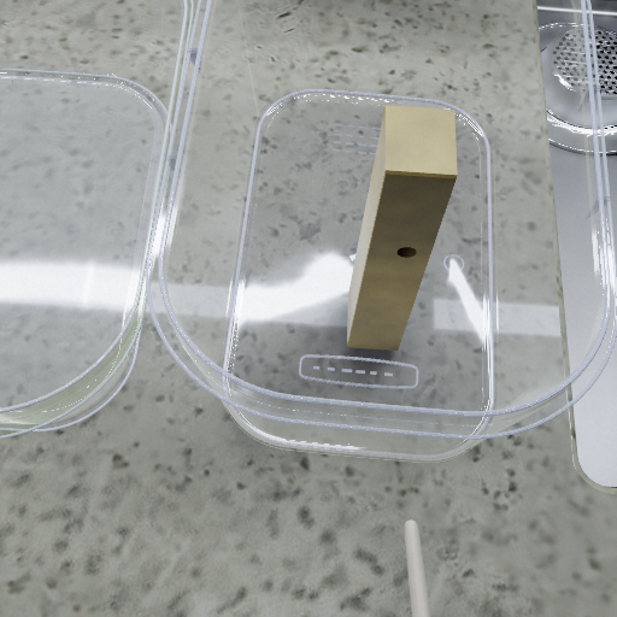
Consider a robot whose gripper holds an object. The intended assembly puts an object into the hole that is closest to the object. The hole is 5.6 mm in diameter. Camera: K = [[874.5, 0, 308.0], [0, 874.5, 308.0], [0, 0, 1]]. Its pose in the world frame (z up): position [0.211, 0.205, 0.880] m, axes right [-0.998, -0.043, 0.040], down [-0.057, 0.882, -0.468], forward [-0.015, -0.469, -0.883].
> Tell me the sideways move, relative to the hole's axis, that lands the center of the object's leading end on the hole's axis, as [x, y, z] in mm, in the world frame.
[0.0, 0.0, -0.8]
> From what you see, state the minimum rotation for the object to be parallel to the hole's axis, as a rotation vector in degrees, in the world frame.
[5, 0, -7]
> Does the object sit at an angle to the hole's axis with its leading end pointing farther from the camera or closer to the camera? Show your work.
If it were straight, the object would be seen about 75° from end-on
It's seen about 82° from end-on
Its tail end leans 82 - 75 = 7° farther from the camera, so its leading end points closer to the camera
Final answer: Closer
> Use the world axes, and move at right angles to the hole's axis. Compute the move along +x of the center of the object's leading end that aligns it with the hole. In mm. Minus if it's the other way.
0.0
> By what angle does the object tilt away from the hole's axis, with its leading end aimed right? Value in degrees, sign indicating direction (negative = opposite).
-6
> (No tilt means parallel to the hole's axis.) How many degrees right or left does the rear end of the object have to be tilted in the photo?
6° left.
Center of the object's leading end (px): (410, 520)
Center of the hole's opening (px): (406, 252)
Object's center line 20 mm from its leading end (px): (420, 606)
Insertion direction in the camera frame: [0.04, -0.88, 0.47]
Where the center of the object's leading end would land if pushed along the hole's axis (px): (407, 250)
